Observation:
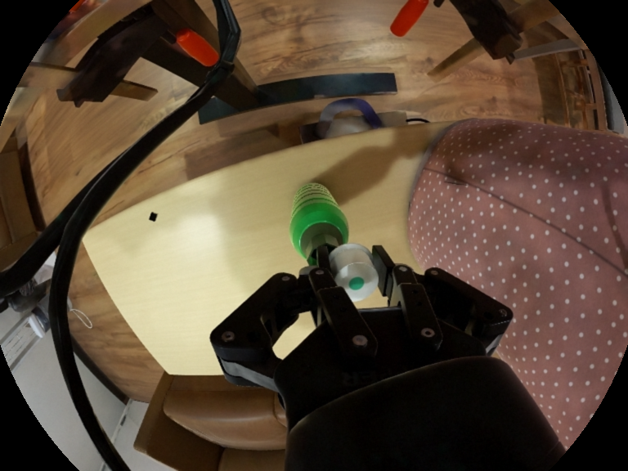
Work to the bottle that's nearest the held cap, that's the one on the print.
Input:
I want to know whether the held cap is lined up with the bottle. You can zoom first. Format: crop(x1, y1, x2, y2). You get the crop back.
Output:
crop(260, 190, 410, 340)
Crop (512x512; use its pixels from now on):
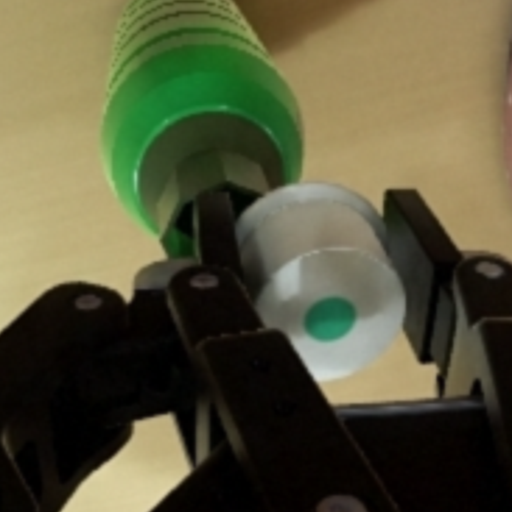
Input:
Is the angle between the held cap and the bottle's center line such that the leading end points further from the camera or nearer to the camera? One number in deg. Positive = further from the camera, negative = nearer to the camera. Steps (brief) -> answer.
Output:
Leading end at (306, 257)
20 mm back along its center line: (326, 309)
If it were straight, that would be at (326, 308)
The difference has a component of 1.5 px further from the camera
At about 4.3 px/mm, that's 1.5 / 4.3 = 0.3 mm
Its tail end leans asin(0.3 / 20) = 1° that way, so its leading end points nearer to the camera
Answer: -1
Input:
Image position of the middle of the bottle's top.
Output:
(224, 241)
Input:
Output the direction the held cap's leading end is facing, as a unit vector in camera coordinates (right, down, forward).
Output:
[-0.06, -0.38, 0.92]
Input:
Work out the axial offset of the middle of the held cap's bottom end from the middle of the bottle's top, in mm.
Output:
14.7 mm
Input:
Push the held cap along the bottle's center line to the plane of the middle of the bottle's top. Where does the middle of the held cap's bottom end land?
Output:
(293, 227)
